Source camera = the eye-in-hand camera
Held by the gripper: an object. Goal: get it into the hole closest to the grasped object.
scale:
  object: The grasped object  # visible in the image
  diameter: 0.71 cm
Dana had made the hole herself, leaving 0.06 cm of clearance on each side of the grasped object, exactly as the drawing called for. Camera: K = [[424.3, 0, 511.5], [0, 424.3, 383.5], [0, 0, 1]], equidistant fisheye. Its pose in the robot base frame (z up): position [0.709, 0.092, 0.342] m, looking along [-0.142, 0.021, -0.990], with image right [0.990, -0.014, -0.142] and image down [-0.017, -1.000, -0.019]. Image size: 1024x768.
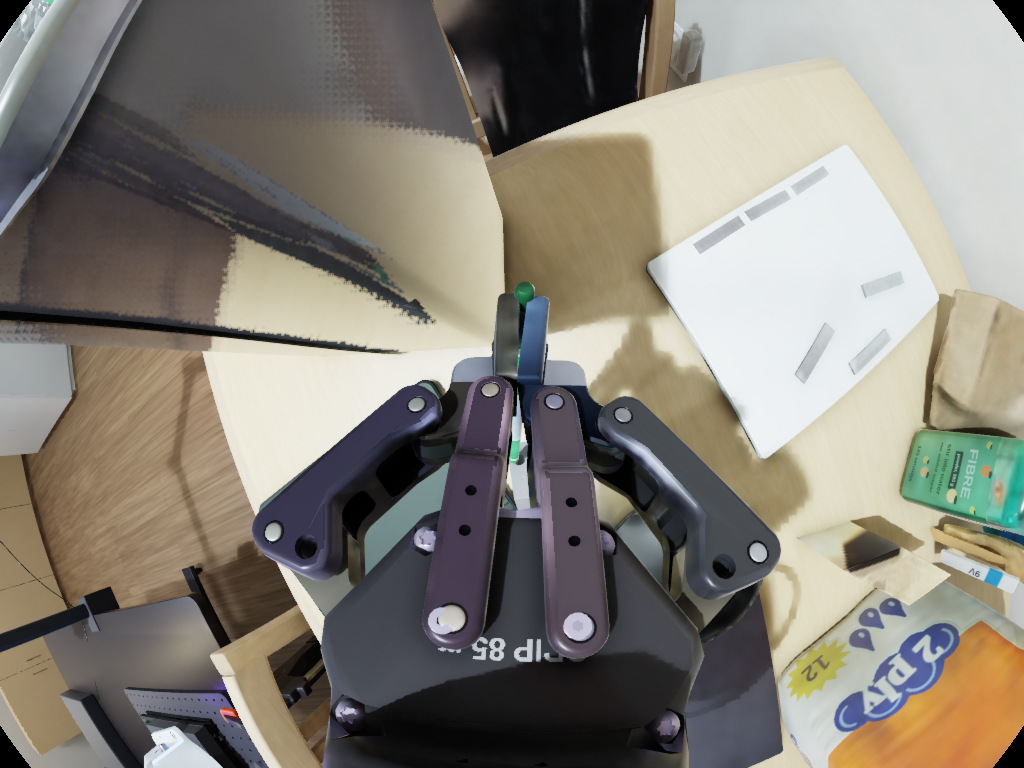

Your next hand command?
Tilt the object's rear end 6 degrees left and 7 degrees away from the camera, pivoting on its leading end. Shift the object 5.0 mm right and 3.0 mm away from the camera. Then guide it straight in.

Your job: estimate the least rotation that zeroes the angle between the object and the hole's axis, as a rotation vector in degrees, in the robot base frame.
[-5, -7, 4]

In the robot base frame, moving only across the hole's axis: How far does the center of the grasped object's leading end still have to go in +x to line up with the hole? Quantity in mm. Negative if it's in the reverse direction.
3.9

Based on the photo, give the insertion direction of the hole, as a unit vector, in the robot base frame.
[-0.02, -0.53, -0.85]
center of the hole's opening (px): (519, 459)
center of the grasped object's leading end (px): (513, 463)
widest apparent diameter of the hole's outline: 12 px
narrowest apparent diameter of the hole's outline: 10 px
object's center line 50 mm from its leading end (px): (514, 439)
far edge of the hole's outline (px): (517, 454)
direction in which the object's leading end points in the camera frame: [-0.02, 0.47, 0.88]
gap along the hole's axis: 3.0 mm
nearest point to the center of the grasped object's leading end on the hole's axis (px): (518, 458)
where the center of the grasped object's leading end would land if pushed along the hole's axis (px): (513, 465)
